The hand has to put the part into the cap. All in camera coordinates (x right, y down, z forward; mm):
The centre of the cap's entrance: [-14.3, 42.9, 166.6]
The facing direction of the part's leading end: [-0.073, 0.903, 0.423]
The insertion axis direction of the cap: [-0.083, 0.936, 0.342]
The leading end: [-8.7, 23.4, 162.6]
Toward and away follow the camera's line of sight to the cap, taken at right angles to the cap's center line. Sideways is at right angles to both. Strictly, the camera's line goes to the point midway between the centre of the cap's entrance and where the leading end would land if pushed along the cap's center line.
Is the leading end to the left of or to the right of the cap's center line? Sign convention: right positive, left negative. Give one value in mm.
4.0

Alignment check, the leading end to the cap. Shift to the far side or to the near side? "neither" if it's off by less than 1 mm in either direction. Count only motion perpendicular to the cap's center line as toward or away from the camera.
Near side

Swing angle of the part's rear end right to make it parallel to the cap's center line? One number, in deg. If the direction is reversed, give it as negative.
1

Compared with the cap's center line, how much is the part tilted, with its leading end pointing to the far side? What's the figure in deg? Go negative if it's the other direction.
5
